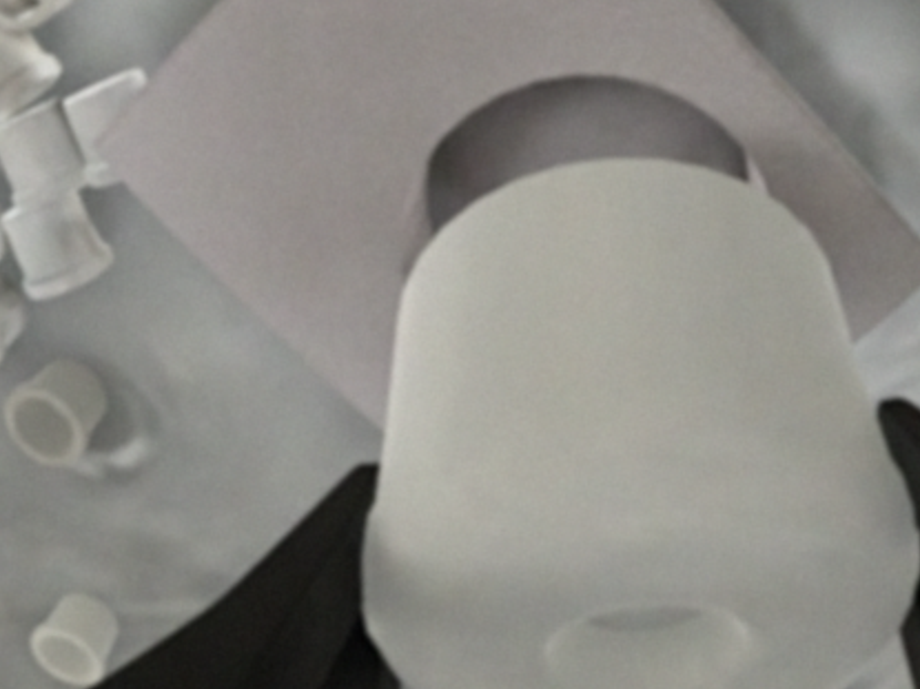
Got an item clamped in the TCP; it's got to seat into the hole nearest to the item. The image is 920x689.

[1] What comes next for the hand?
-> Swing the item's tail end 15° towards the camera, pivoting on its leading end. Move the item 4.1 mm left. Then guide it straight in.
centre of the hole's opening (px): (588, 259)
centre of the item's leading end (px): (620, 341)
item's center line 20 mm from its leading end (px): (630, 456)
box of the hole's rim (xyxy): [400, 74, 777, 421]
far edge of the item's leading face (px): (622, 481)
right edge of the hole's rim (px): (777, 250)
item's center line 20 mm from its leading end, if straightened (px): (625, 422)
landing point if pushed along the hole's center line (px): (614, 257)
